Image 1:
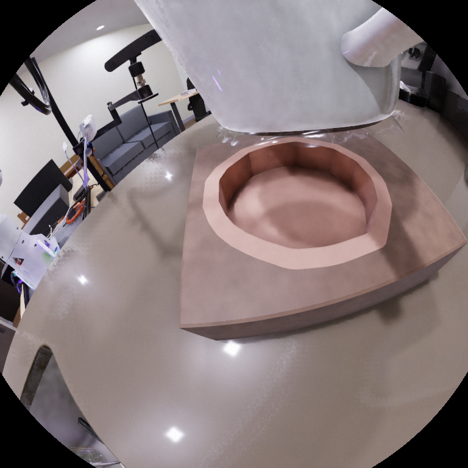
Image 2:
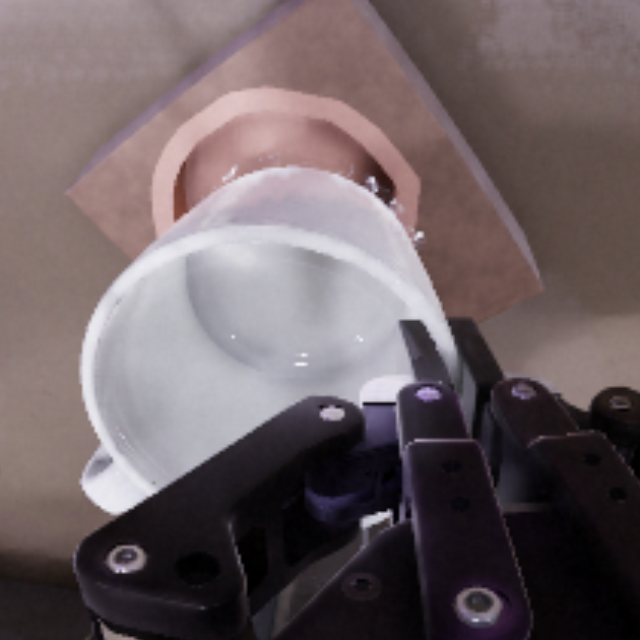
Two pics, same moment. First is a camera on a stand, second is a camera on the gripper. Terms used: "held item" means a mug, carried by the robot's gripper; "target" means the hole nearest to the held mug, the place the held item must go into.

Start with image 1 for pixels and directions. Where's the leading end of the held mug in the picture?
(307, 108)
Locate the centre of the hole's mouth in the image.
(300, 178)
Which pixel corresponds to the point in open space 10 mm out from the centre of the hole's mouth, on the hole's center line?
(300, 160)
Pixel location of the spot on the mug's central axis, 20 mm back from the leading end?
(296, 63)
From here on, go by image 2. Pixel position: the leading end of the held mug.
(298, 275)
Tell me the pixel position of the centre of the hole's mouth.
(283, 219)
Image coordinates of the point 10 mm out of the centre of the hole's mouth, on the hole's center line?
(280, 233)
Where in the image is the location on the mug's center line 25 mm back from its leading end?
(290, 314)
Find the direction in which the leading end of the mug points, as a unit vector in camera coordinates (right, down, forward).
[0.08, -0.52, 0.85]
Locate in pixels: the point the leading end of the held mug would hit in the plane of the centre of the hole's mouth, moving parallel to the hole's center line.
(306, 223)
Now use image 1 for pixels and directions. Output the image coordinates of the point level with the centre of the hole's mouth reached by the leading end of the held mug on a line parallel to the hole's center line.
(307, 170)
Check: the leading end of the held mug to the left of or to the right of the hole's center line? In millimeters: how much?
3.7 mm right
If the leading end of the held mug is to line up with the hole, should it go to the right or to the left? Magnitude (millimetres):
3.7 mm left
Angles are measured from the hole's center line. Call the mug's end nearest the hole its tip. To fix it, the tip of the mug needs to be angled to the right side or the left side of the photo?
It needs to be angled to the left side.
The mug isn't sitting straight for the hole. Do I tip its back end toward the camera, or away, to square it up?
Toward
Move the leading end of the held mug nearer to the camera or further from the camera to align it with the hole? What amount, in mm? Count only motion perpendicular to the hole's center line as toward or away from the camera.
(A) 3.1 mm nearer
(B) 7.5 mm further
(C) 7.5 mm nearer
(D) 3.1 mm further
C
